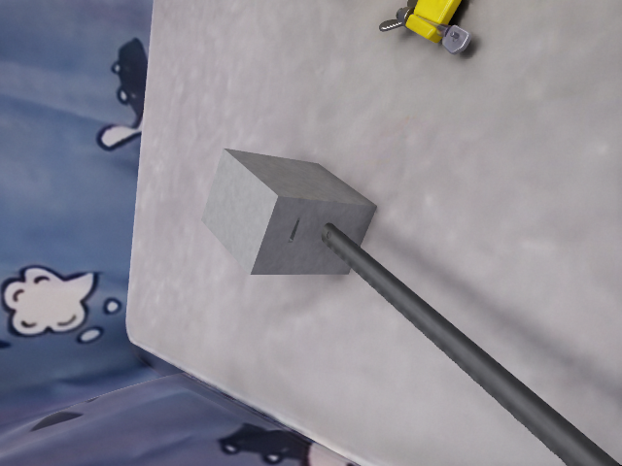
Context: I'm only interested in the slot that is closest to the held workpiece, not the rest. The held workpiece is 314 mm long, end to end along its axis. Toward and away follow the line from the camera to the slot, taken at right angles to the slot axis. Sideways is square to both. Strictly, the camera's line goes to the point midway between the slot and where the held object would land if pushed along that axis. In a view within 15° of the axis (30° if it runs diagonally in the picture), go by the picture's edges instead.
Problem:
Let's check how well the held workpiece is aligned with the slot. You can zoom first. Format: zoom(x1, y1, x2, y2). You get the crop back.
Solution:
zoom(270, 170, 380, 280)
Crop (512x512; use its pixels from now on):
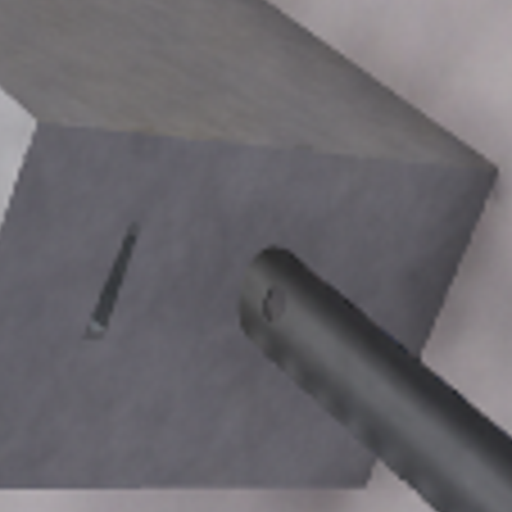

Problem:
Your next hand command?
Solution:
Swing the held workpiece's rear end 8° further from the camera, pivoting on its leading end. Shift the held workpiece 9.6 mm toward the bottom of the picture. Then push it straight in.
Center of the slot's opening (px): (116,282)
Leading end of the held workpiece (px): (246,275)
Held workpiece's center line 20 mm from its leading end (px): (343,360)
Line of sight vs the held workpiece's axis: 39°
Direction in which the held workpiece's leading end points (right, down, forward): [-0.46, -0.42, 0.79]
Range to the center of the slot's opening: 28.3 cm
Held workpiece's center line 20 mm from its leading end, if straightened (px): (359,372)
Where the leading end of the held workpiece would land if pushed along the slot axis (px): (174,214)
